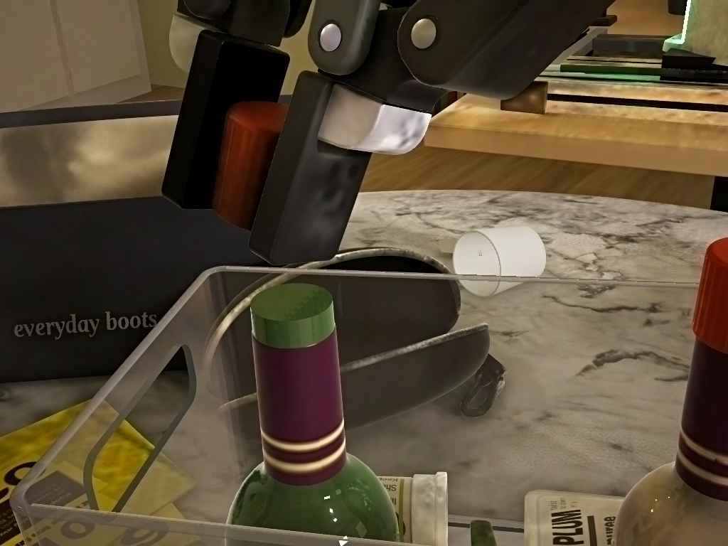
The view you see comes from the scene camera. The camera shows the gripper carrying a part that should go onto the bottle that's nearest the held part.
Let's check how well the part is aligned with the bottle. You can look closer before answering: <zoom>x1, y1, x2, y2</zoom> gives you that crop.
<zoom>90, 0, 530, 440</zoom>
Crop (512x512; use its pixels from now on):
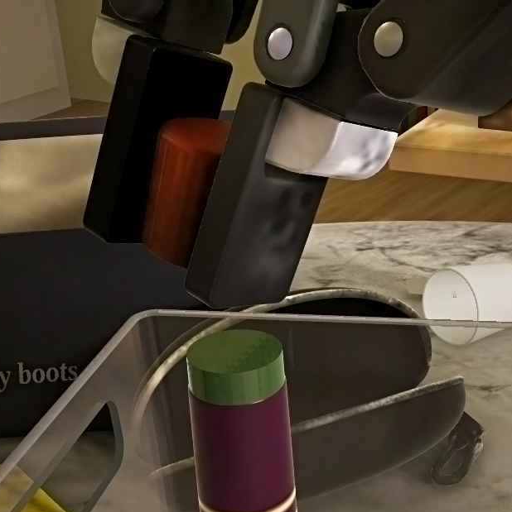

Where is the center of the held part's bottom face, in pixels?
(205, 247)

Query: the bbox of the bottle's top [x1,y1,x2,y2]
[185, 329, 282, 373]

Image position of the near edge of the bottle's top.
(237, 372)

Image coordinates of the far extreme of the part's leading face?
(204, 224)

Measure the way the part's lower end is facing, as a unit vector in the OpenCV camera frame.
[-0.22, 0.88, 0.43]

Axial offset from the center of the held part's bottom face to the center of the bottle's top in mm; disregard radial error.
28 mm

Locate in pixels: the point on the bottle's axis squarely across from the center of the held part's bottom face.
(223, 226)

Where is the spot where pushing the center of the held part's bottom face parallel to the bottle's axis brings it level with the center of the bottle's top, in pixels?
(218, 376)

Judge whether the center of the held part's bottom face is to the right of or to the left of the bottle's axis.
left

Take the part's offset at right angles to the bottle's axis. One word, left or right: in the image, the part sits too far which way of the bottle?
left

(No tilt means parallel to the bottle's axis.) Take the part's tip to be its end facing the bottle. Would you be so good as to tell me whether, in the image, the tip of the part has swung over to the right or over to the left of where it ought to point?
It has swung 15° over to the left.

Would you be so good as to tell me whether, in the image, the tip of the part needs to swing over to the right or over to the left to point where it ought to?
It needs to swing 15° over to the right.

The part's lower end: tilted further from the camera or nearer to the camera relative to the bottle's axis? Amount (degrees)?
3° further

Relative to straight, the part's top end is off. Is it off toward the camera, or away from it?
toward

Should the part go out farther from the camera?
Yes
